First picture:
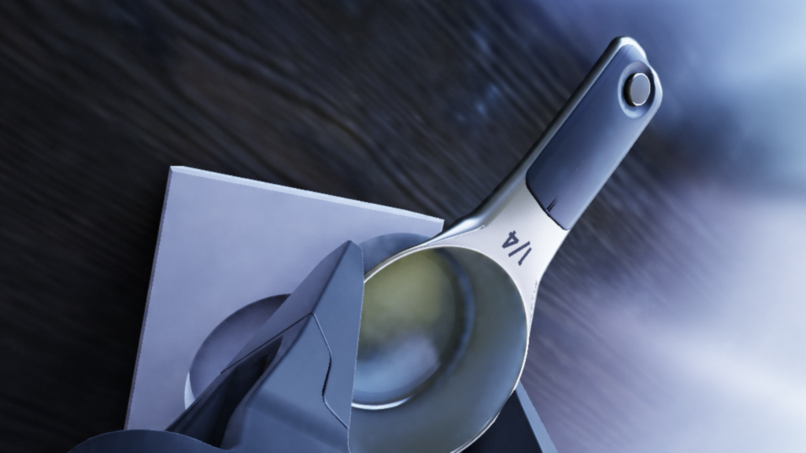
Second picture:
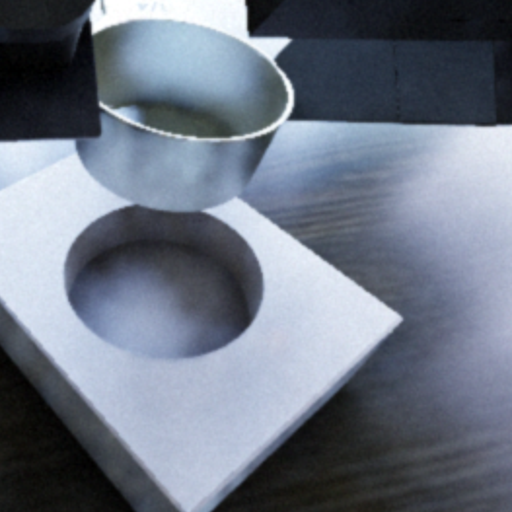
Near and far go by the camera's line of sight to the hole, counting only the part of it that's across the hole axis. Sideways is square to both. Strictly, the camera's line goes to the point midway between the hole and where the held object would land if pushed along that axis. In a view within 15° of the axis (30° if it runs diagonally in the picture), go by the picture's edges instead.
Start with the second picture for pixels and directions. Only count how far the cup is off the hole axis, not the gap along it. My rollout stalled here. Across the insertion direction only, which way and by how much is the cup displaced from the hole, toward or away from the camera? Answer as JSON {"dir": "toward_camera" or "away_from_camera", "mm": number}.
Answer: {"dir": "away_from_camera", "mm": 35.0}
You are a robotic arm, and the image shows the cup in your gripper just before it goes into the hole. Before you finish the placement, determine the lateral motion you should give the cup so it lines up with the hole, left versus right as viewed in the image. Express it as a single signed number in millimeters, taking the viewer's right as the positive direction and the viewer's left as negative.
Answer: +4.6 mm
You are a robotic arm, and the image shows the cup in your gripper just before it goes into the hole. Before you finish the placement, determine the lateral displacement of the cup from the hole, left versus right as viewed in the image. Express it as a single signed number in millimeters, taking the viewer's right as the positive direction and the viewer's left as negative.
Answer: -4.6 mm
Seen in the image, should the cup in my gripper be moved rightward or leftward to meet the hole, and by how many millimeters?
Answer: Rightward, 4.6 mm
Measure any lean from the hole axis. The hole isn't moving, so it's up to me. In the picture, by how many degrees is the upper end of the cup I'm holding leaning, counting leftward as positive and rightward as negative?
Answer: -6°
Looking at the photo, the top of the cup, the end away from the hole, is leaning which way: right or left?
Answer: right
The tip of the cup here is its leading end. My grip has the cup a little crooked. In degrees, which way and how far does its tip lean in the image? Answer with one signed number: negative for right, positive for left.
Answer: 6°
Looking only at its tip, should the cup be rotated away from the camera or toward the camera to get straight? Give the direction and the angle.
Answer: Away from the camera, 2°
